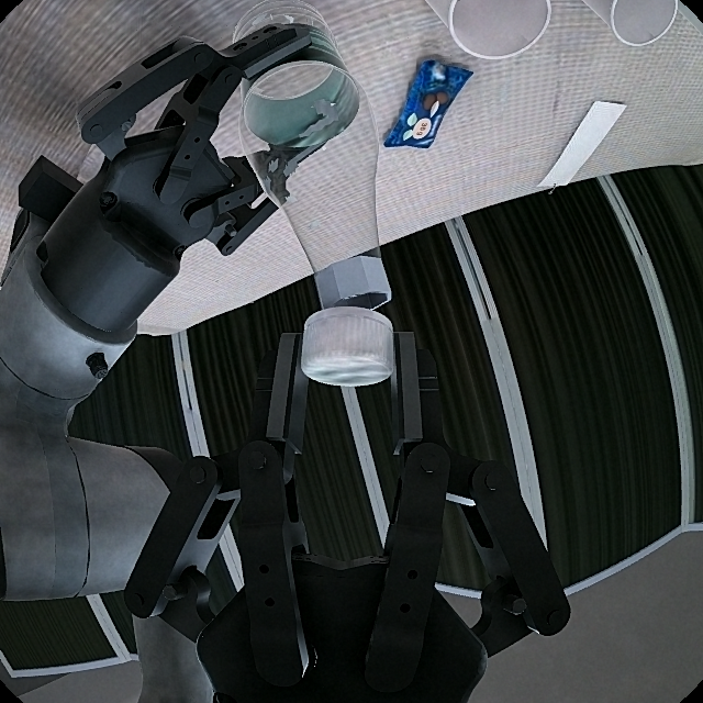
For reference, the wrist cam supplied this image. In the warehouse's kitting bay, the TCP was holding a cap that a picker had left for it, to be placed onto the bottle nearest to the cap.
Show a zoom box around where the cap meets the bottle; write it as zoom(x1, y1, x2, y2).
zoom(230, 250, 420, 440)
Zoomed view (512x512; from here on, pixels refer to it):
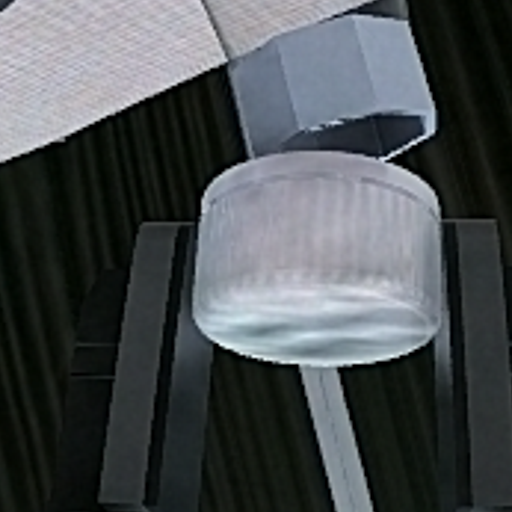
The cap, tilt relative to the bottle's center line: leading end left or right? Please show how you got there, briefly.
Leading end at (320, 210)
10 mm back along its center line: (318, 280)
If it were straight, that would be at (339, 283)
The difference has a component of 18.6 px left
At about 7.74 px/mm, that's 18.6 / 7.74 = 2.4 mm
Its rear end leans asin(2.4 / 10) = 14° that way, so its leading end points right
=> Right
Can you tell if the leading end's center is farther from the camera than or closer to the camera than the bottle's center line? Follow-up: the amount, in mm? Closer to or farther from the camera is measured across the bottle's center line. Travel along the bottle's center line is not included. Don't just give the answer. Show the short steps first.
Leading end at (320, 210), bottle at (348, 146)
Gap along the axis ≈ 7.8 mm
Pushed straight on, it lands at (306, 156)
Its miss has a component of 1.1 px closer to the camera
Scale that way ≈ 2.08 px/mm
Offset = 1.1 / 2.08 = 0.5 mm
=> Closer, 0.5 mm
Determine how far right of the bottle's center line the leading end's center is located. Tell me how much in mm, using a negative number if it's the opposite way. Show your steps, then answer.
Leading end at (320, 210), bottle at (348, 146)
Gap along the axis ≈ 7.8 mm
Pushed straight on, it lands at (306, 156)
Its miss has a component of 43.0 px left
Scale that way ≈ 7.43 px/mm
Offset = 43.0 / 7.43 = 5.8 mm
=> -5.8
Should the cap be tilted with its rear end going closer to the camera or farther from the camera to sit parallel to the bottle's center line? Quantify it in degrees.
Farther, 16°
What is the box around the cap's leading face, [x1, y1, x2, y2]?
[203, 149, 438, 259]
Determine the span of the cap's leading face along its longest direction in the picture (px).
236 px
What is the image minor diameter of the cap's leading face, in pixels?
109 px
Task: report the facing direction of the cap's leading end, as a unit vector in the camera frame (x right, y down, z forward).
[0.02, -0.92, 0.39]
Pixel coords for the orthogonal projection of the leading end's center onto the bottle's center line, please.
(363, 200)
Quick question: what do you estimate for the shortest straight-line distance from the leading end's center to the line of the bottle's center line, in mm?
5.8 mm
